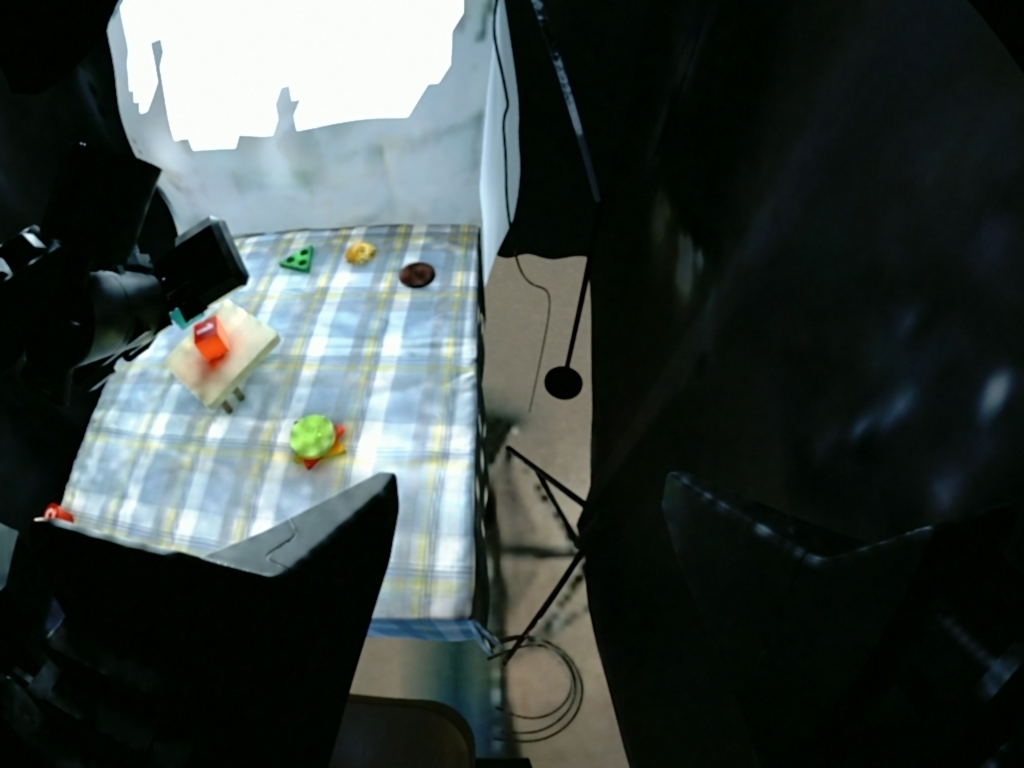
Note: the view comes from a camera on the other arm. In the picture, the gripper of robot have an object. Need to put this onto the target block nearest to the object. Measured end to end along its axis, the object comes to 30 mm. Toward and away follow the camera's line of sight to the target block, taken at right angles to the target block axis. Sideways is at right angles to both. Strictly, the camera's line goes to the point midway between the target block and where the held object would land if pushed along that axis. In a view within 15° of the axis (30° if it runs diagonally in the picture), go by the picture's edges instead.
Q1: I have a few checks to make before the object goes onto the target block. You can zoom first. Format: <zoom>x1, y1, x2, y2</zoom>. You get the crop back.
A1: <zoom>150, 290, 250, 390</zoom>
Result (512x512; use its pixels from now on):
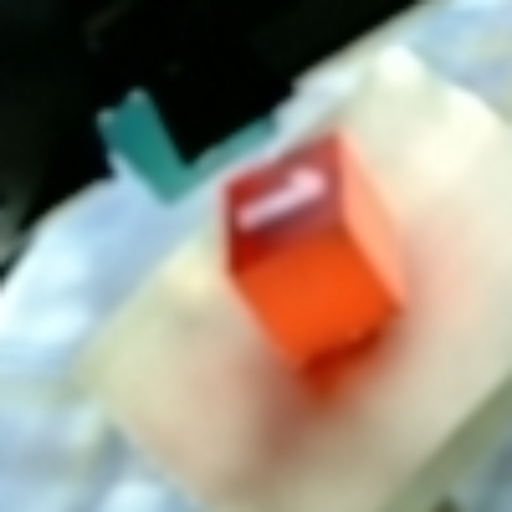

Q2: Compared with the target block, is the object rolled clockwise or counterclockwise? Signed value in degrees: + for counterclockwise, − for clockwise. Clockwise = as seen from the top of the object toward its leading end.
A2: 3

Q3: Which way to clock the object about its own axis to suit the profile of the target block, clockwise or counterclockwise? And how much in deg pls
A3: 3° clockwise

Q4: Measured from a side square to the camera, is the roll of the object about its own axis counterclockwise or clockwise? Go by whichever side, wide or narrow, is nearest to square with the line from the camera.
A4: Clockwise

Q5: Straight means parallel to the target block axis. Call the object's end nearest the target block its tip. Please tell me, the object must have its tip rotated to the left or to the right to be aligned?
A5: To the left.

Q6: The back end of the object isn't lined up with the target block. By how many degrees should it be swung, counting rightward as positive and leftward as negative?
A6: +9°
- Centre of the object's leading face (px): [218, 123]
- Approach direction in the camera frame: [-0.04, 0.56, 0.83]
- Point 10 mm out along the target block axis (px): [260, 167]
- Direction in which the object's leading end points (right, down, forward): [0.09, 0.48, 0.87]
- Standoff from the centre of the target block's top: 27.2 mm
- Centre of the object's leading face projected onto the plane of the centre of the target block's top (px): [276, 213]
